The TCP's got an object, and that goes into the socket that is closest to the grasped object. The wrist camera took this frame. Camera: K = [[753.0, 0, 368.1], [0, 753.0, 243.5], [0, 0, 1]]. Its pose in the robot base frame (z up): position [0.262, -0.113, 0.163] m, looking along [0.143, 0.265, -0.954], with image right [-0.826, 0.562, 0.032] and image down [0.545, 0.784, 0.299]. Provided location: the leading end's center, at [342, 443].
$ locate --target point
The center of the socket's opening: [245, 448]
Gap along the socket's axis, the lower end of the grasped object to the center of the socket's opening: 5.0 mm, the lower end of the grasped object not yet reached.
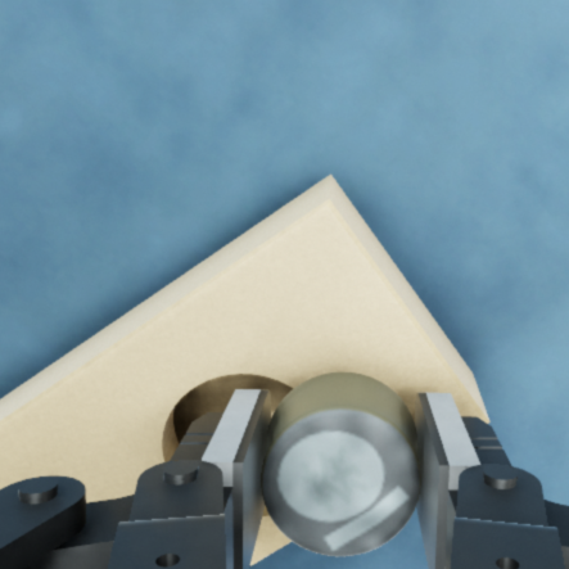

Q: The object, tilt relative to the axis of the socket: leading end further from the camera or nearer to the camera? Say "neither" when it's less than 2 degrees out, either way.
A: Further
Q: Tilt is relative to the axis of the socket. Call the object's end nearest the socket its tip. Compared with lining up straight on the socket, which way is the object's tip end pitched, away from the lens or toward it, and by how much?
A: Away from the lens, 8°
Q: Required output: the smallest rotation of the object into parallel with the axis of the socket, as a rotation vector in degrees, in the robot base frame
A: [-7, 5, 0]
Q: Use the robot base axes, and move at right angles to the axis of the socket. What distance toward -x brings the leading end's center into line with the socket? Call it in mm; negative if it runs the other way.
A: -19
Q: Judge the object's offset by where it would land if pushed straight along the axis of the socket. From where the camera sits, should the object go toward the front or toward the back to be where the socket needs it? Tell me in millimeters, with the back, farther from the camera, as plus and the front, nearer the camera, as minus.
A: +6 mm
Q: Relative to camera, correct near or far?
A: Far
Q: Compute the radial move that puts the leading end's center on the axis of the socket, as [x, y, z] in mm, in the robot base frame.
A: [19.1, -8.3, 0.0]
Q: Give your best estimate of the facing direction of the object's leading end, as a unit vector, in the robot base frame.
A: [0.08, 0.12, -0.99]
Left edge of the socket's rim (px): [162, 440]
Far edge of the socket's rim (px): [238, 517]
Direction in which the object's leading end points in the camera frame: [-0.03, -0.16, 0.99]
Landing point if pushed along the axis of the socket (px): [342, 430]
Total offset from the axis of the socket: 21 mm
